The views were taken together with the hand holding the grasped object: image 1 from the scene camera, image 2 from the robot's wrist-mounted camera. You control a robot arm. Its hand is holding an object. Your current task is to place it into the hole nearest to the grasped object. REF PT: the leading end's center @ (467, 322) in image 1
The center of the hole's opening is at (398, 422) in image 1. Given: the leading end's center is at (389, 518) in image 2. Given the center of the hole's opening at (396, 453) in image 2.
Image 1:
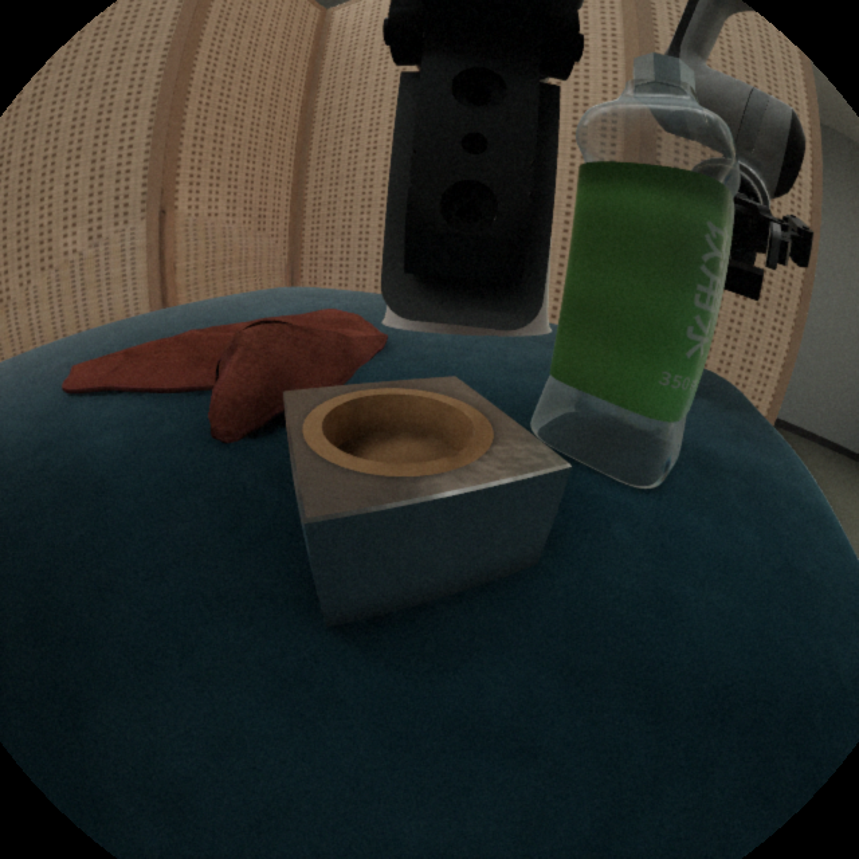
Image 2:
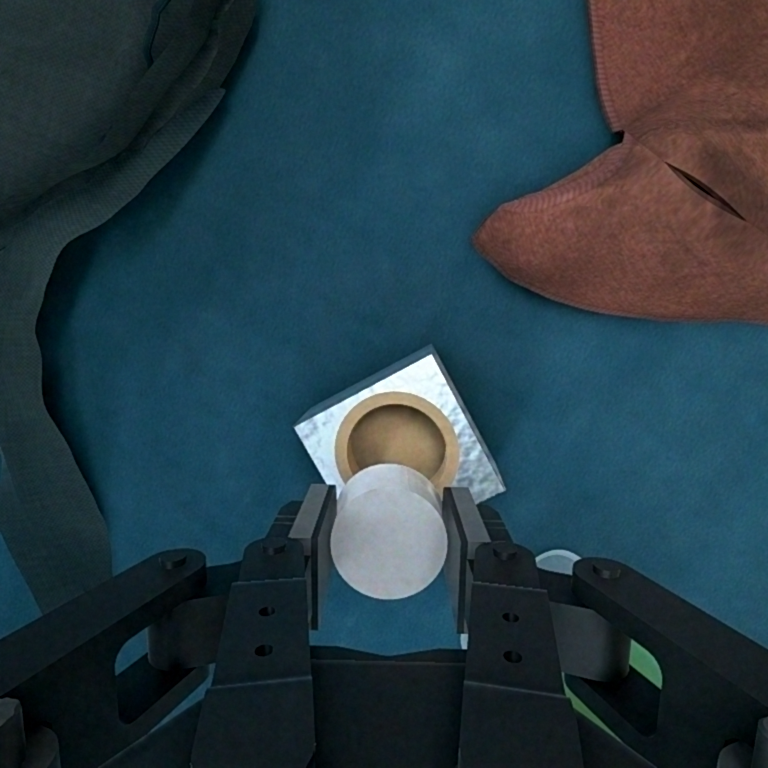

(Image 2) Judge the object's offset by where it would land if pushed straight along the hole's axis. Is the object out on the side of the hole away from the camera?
Yes
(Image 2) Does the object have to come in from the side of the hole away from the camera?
Yes
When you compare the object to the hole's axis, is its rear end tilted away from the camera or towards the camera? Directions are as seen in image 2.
towards
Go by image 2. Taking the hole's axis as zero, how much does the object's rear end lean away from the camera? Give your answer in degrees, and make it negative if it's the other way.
-4
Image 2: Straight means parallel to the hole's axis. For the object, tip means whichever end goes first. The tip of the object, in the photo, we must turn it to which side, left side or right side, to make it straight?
right
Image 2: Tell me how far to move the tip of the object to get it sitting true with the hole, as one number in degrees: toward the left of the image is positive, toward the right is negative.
-2°
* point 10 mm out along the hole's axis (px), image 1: (400, 379)
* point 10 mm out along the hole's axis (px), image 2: (394, 463)
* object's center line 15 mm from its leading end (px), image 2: (389, 538)
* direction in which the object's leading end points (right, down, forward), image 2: [0.02, -0.11, 0.99]
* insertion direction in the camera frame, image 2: [0.08, -0.17, 0.98]
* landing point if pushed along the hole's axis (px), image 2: (394, 489)
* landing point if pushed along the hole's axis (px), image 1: (454, 429)
